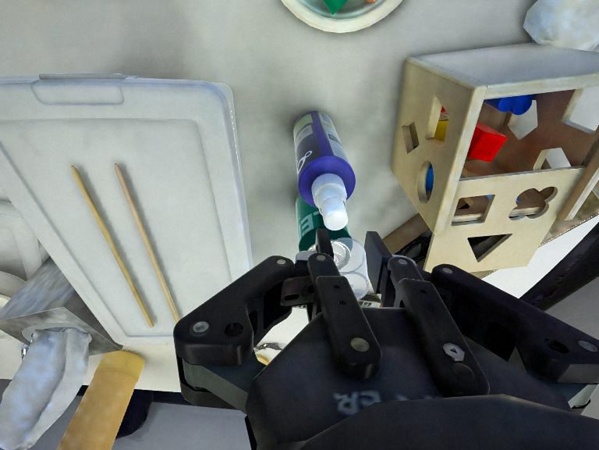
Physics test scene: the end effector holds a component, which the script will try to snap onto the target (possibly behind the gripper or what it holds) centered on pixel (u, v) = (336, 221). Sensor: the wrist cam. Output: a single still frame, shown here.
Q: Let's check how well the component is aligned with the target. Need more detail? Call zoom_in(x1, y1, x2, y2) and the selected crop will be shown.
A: zoom_in(250, 140, 420, 310)
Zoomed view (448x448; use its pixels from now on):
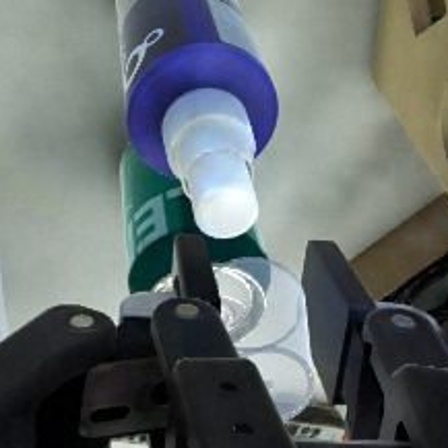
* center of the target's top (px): x=227, y=215
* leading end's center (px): x=249, y=304
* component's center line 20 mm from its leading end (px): x=259, y=353
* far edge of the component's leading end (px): x=260, y=349
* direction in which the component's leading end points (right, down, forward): [0.04, -0.42, 0.91]
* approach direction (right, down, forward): [-0.05, -0.62, 0.78]
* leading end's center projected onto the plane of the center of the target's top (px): x=227, y=216
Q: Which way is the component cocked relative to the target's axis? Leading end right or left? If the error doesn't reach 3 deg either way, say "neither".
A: neither
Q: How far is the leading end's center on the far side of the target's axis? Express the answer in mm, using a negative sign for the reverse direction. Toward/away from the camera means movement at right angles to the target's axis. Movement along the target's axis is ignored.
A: 0.4
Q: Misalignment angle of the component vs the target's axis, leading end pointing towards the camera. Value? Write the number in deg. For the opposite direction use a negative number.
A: -14.5
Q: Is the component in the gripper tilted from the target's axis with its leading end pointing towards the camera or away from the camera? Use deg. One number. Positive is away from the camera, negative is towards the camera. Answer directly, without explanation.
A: 14.5
